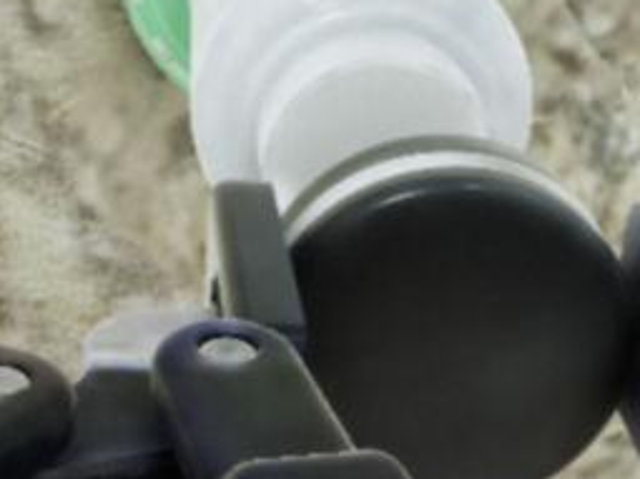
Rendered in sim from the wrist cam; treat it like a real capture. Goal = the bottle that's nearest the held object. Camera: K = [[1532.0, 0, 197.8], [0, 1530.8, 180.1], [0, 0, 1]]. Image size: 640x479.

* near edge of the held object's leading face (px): [377, 141]
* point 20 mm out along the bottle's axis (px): [400, 230]
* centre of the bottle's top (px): [380, 171]
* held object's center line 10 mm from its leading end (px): [443, 338]

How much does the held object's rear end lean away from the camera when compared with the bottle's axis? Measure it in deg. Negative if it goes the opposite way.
1.2
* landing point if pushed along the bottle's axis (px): [393, 189]
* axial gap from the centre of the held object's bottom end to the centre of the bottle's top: 33 mm
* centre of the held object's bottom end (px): [429, 296]
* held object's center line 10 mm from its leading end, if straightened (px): [443, 336]
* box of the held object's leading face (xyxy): [254, 132, 606, 446]

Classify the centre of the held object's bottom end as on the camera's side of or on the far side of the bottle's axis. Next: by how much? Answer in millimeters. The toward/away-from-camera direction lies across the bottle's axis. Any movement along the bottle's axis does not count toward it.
far side, 3 mm

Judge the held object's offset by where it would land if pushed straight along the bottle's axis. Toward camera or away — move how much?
3 mm toward the camera.
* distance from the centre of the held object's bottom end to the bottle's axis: 3 mm
